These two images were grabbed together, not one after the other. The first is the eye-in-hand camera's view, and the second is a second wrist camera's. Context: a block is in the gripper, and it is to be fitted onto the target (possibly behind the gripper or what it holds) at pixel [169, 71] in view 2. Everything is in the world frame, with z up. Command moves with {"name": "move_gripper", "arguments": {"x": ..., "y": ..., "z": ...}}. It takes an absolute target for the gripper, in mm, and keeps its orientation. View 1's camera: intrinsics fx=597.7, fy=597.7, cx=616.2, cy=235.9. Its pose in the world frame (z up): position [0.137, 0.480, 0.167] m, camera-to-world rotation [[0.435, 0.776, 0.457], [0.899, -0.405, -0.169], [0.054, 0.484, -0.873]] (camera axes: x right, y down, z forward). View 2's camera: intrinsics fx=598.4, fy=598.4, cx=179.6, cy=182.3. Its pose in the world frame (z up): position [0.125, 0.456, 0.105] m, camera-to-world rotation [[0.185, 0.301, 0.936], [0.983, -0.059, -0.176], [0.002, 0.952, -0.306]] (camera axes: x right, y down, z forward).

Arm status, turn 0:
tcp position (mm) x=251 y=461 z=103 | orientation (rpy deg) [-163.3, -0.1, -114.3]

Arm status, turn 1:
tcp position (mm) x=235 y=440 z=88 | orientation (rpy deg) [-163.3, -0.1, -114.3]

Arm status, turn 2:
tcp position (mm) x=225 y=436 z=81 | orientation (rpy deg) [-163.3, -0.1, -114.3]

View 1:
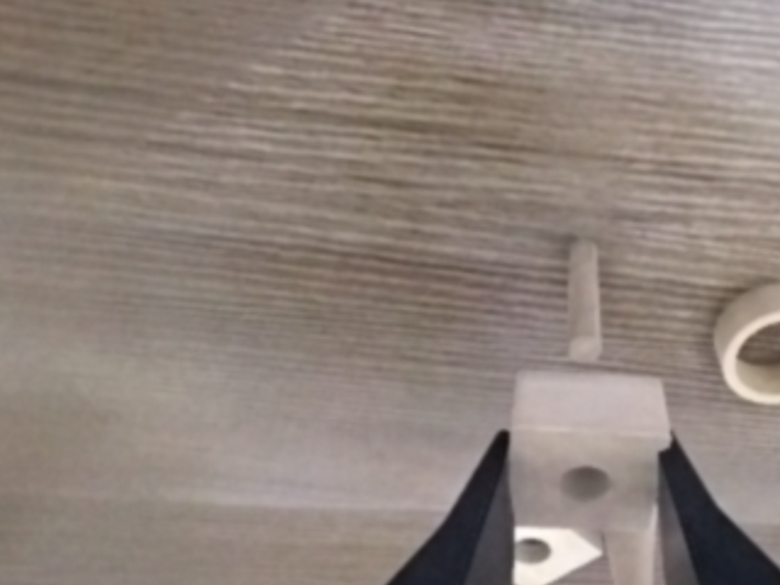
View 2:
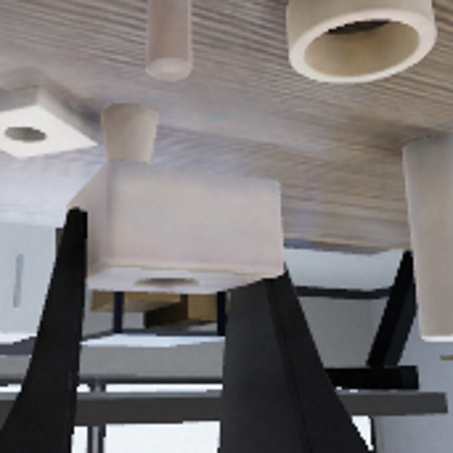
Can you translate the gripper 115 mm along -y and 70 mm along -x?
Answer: {"name": "move_gripper", "arguments": {"x": 155, "y": 321, "z": 81}}
